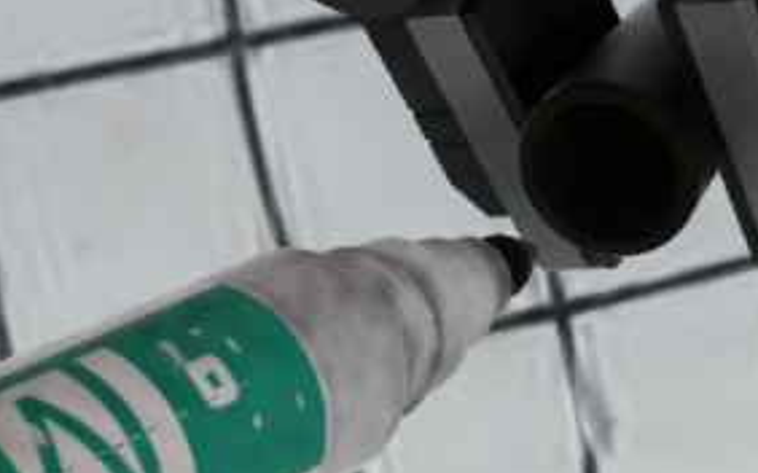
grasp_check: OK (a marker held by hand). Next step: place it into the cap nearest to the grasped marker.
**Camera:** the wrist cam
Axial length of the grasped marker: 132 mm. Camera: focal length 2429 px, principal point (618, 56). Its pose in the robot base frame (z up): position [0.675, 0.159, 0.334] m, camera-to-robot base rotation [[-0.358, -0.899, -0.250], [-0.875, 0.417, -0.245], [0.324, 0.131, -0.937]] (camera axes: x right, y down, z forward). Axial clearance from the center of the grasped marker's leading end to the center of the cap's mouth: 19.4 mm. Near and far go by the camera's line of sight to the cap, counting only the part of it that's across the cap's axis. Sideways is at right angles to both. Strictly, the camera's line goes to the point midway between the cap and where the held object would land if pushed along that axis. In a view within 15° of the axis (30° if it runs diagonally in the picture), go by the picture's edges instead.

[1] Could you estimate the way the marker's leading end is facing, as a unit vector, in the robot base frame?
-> [-0.21, -0.72, -0.66]

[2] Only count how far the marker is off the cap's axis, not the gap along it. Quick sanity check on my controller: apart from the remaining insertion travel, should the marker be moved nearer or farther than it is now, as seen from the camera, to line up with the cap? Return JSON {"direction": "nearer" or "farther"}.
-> {"direction": "farther"}

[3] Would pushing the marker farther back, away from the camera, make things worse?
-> No

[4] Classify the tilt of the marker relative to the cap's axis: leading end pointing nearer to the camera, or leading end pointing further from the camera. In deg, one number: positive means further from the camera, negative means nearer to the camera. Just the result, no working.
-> +1

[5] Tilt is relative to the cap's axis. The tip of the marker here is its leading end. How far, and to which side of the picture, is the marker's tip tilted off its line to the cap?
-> 14° to the right

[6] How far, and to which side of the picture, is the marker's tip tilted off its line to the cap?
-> 14° to the right

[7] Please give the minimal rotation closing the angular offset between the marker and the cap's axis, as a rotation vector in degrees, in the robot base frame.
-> [7, -10, 8]

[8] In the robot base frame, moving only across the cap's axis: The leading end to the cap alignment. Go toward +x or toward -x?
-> -x
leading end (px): (531, 250)
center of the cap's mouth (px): (605, 173)
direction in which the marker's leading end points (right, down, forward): [0.49, -0.19, 0.85]
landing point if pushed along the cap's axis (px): (611, 148)
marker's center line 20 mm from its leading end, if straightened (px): (430, 378)
